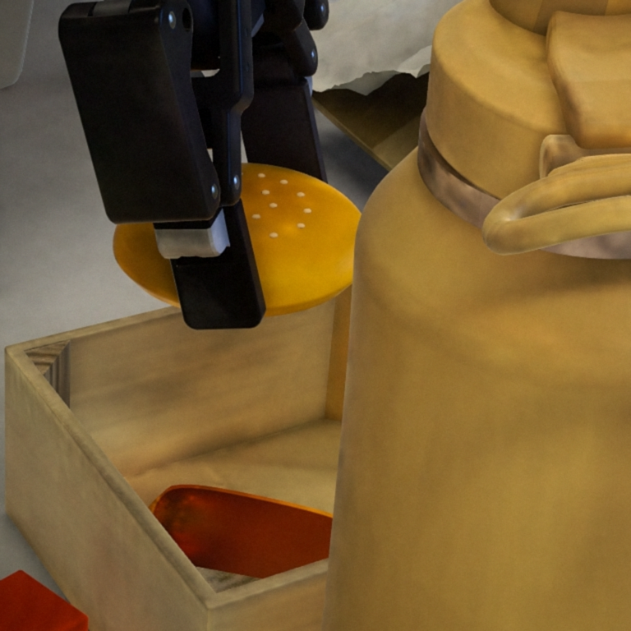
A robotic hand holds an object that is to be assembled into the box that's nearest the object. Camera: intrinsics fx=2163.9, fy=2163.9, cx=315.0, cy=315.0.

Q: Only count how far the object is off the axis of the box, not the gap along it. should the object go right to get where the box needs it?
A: yes

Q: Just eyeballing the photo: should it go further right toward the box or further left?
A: It should go further right.

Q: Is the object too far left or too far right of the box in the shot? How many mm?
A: Left, 21 mm

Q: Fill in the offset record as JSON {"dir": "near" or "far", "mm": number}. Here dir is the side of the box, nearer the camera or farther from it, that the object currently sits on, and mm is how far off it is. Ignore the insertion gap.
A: {"dir": "far", "mm": 27}

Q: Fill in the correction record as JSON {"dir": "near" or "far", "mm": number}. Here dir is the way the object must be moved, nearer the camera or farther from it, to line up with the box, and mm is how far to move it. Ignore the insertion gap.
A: {"dir": "near", "mm": 27}

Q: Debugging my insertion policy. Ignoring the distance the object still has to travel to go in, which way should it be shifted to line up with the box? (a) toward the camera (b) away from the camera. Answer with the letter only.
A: a
